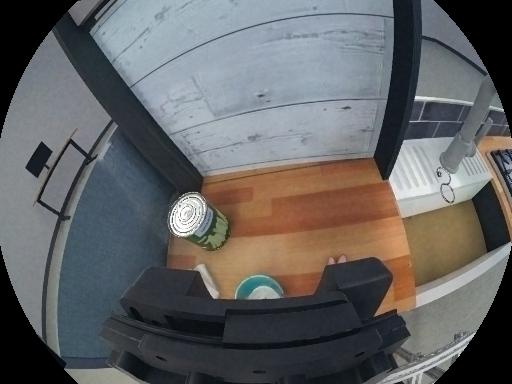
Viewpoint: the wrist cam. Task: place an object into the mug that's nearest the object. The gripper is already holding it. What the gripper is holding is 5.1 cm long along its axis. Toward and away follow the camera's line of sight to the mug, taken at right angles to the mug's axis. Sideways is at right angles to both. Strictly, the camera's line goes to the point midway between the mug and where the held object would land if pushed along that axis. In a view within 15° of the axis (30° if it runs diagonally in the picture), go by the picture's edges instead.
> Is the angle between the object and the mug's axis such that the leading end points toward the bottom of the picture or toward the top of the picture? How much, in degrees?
Unclear from this view: somewhere between 28 deg up and 4 deg down. A closer look or another angle would help.

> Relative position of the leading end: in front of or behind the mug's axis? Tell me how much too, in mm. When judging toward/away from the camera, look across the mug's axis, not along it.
7.7 mm in front

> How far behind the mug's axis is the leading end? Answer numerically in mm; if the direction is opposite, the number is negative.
-7.7

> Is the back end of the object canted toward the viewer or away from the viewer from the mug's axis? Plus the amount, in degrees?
Hard to tell from this view: probably between 38 deg toward and 7 deg toward. I'd look again from closer, or from another side.

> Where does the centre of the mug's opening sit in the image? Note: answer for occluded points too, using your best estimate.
[258, 299]

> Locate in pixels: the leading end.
[263, 298]

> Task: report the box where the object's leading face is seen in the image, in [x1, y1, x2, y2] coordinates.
[250, 285, 277, 311]

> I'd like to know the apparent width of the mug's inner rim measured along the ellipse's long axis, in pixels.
47

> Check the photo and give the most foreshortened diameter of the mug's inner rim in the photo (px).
46

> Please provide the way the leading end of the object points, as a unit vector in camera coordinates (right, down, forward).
[0.04, 0.46, 0.89]

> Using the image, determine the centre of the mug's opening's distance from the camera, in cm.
21.6 cm

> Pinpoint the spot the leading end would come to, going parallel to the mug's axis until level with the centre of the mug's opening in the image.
[265, 298]
